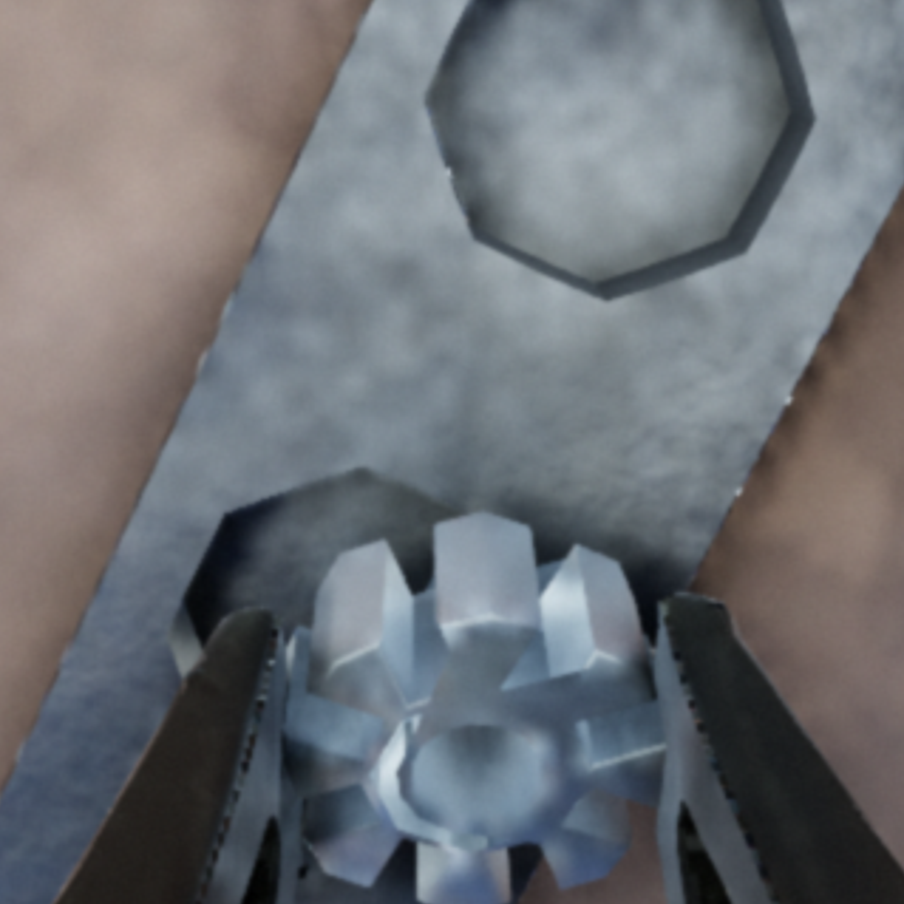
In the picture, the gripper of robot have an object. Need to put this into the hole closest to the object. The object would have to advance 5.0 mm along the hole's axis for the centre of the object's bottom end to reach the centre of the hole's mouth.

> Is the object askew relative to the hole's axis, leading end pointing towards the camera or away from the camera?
towards
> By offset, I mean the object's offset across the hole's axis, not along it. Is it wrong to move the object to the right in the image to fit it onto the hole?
Yes
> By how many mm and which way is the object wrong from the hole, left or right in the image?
10 mm right
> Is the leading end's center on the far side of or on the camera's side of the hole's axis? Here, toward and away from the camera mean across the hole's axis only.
camera's side
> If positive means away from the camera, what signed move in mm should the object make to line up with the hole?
+1 mm
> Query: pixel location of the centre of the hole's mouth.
(353, 643)
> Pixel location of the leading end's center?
(470, 659)
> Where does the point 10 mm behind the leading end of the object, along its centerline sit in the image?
(475, 755)
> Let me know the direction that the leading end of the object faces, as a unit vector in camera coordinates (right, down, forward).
[-0.03, -0.39, 0.92]
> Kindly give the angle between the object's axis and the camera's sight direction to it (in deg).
45
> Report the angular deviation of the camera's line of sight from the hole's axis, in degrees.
30
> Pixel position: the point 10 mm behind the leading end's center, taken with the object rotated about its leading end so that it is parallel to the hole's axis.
(475, 728)
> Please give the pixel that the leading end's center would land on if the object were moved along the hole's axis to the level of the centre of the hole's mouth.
(468, 629)
